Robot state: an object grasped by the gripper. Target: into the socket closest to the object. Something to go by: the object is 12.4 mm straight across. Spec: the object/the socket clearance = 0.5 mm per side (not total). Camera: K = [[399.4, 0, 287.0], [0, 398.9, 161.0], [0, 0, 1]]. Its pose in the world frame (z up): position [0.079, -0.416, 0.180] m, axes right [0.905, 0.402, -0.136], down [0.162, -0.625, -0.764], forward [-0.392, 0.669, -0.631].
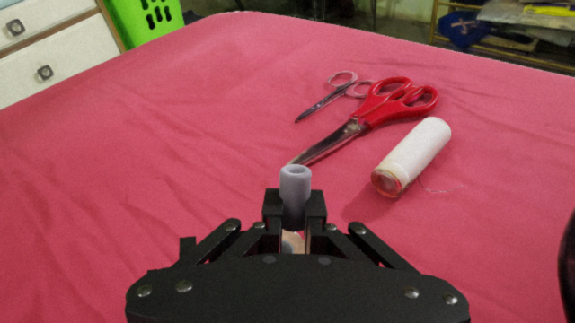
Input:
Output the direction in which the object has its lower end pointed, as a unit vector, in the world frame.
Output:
[-0.02, -0.33, -0.94]
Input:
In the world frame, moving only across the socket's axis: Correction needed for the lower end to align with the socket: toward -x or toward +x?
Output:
-x
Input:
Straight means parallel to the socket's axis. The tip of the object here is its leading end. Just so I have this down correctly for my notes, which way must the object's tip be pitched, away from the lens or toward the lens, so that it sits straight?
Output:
Away
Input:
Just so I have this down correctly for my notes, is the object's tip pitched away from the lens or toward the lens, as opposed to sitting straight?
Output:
Toward
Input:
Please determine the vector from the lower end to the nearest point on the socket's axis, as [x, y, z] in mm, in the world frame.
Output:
[-8.9, -3.4, 0.0]
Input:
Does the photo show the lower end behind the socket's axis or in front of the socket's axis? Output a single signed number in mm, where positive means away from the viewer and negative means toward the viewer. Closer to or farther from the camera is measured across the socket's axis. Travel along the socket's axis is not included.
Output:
-2
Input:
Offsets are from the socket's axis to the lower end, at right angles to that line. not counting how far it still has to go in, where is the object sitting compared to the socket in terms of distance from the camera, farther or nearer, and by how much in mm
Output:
nearer, 2 mm
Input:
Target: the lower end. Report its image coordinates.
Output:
(293, 224)
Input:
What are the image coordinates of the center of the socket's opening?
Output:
(277, 252)
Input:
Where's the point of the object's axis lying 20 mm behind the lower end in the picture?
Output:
(295, 181)
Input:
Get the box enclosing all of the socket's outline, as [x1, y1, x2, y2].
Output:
[262, 240, 292, 265]
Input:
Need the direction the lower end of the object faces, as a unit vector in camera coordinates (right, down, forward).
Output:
[-0.03, 0.92, 0.38]
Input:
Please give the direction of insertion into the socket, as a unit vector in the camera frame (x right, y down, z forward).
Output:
[0.14, 0.76, 0.63]
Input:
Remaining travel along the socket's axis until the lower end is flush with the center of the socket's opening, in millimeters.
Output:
18 mm
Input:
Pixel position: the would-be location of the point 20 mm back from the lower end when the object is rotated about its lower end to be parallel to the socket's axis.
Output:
(286, 190)
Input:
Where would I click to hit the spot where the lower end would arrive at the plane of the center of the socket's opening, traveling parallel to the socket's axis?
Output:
(298, 251)
